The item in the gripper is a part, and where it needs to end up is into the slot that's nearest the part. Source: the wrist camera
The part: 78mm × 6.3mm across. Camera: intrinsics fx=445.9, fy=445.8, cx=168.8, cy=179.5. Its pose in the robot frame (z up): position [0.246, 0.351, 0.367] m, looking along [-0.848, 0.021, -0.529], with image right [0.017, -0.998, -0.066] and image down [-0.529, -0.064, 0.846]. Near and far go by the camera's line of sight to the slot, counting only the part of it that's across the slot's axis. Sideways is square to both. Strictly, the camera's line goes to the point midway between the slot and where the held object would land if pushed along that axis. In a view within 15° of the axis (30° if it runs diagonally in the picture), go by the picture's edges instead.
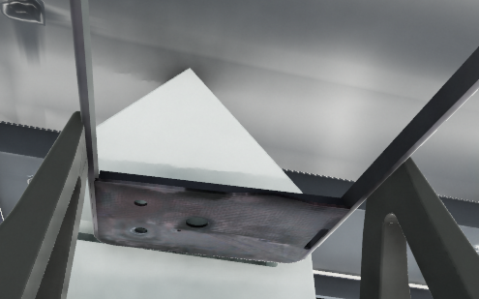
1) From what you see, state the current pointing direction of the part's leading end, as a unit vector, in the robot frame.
[-1.00, 0.09, -0.01]

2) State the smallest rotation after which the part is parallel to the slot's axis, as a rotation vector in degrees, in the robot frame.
[0, 1, -5]

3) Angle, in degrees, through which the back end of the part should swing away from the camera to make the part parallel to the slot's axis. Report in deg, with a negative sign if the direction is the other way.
+3

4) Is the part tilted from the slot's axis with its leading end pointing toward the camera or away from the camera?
away

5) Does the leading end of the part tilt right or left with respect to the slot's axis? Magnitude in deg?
right, 4 deg

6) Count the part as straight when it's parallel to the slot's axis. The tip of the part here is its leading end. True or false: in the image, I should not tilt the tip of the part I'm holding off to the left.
False

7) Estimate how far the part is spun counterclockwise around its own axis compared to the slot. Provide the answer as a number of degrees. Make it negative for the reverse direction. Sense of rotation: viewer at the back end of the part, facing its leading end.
0

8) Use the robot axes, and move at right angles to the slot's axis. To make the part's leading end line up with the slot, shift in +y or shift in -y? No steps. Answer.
+y

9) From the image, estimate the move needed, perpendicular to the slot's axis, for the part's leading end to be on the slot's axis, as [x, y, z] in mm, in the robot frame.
[1.2, 6.8, -2.3]
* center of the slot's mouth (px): (178, 243)
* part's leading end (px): (198, 247)
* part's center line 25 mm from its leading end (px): (210, 219)
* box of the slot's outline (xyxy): [72, 219, 278, 267]
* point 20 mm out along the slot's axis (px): (190, 221)
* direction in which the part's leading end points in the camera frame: [-0.10, 0.51, 0.85]
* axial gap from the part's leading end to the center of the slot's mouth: 3.9 mm
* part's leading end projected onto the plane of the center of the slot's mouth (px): (195, 251)
